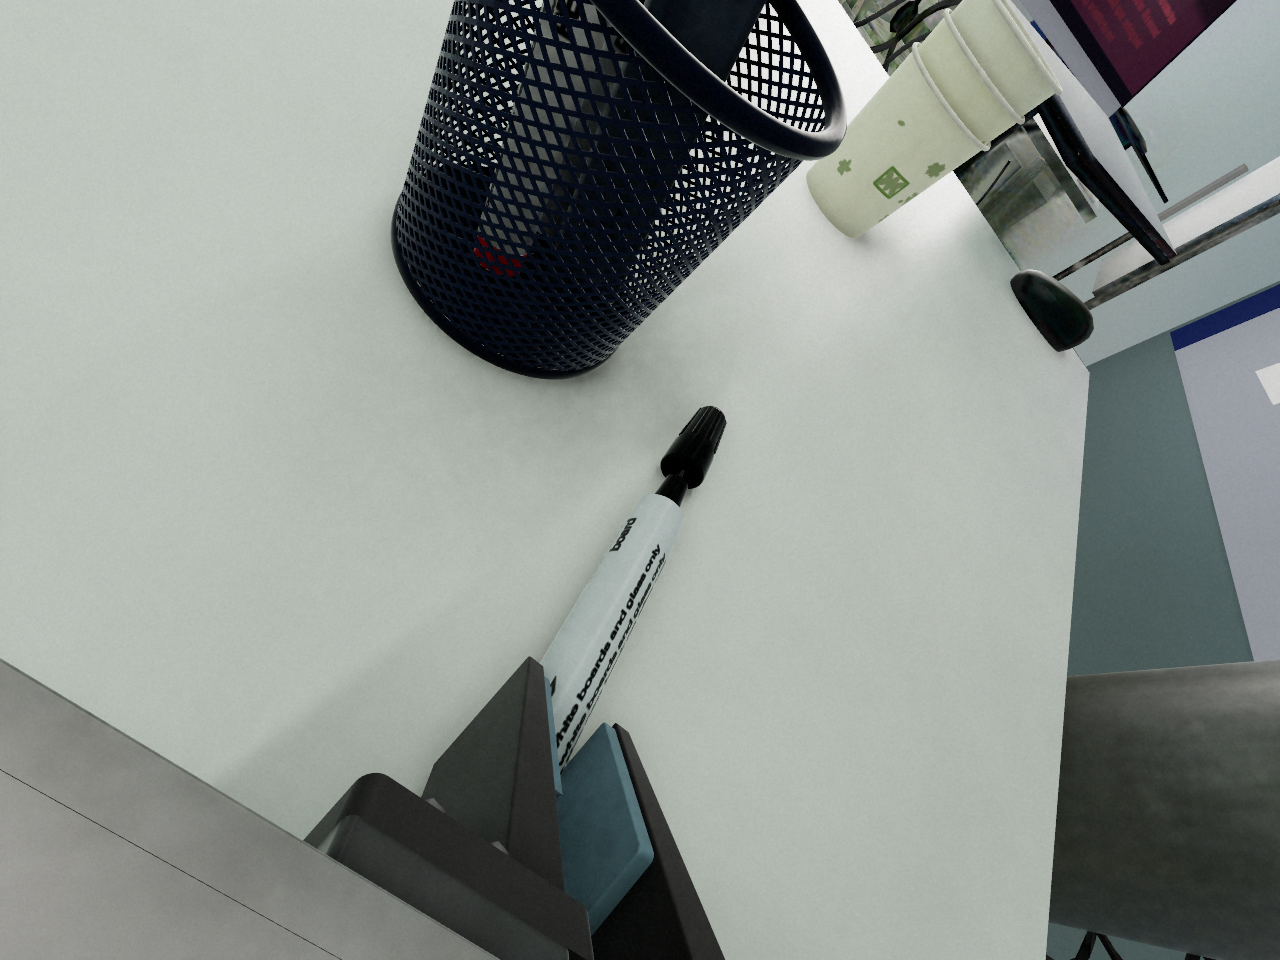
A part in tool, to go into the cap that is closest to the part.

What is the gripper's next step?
It's lined up and straight, so push it straight in.
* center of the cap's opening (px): (681, 472)
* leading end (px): (682, 471)
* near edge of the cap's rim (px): (687, 460)
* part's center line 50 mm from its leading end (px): (620, 586)
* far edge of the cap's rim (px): (675, 483)
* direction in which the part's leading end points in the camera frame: [0.40, -0.65, 0.65]
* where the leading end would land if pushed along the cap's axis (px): (683, 470)
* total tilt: 1.6 deg
